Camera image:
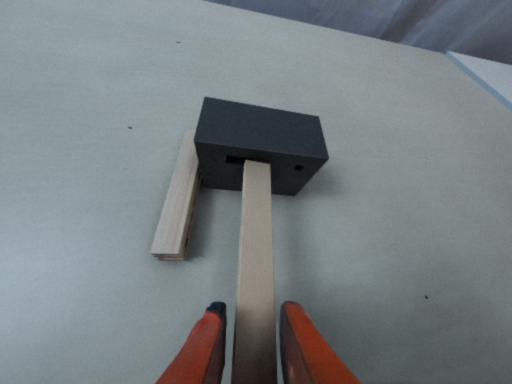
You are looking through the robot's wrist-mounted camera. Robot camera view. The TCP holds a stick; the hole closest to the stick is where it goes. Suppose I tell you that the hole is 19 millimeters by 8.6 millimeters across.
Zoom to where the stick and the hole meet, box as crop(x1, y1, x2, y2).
crop(200, 130, 350, 280)
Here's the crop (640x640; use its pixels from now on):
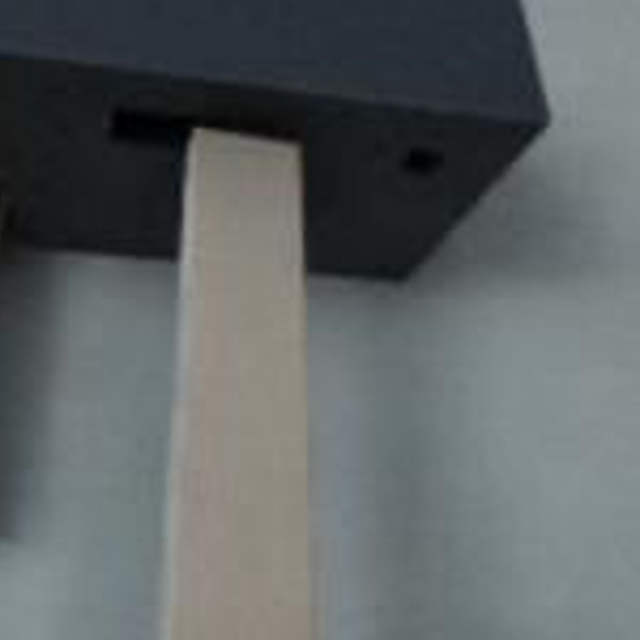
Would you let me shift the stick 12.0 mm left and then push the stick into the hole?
No. Turn the stick 4 degrees counterclockwise, as seen from its tail end. Then make that move, and push it straight in.
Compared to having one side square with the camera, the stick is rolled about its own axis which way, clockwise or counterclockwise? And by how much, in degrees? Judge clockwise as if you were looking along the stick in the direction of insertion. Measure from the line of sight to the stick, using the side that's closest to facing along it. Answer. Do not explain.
clockwise, 14 degrees
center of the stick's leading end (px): x=243, y=146
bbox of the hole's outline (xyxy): [107, 106, 232, 154]
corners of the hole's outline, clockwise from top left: x=108, y=106, x=232, y=121, x=223, y=154, x=107, y=140
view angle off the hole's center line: 52 degrees
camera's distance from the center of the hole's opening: 11.3 cm
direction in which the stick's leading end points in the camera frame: [0.02, -0.89, 0.46]
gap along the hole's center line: 2.6 mm
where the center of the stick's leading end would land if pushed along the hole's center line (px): x=243, y=133
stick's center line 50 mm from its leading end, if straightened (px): x=241, y=471
